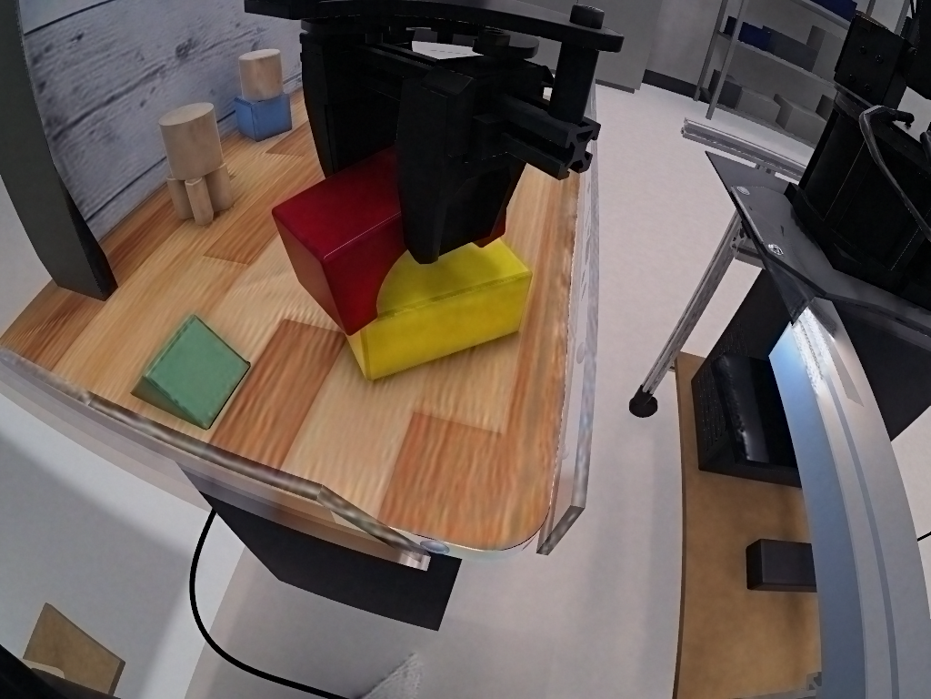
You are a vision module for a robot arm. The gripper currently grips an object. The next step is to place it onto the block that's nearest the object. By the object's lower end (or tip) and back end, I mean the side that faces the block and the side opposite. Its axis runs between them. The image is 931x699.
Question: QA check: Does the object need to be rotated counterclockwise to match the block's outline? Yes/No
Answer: No
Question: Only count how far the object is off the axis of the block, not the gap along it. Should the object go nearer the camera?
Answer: No
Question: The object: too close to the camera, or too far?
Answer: Too close
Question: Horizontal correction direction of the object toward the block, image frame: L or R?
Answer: R
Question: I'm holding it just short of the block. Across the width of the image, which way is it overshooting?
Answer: To the left.
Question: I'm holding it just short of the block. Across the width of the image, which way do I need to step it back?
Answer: To the right.
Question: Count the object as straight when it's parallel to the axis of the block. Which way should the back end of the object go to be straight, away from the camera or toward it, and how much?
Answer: Away from the camera, 6 degrees.
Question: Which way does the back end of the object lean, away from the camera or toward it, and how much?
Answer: Toward the camera, 6 degrees.
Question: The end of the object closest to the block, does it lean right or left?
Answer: It leans right.
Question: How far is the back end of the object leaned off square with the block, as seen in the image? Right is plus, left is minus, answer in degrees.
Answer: -7°
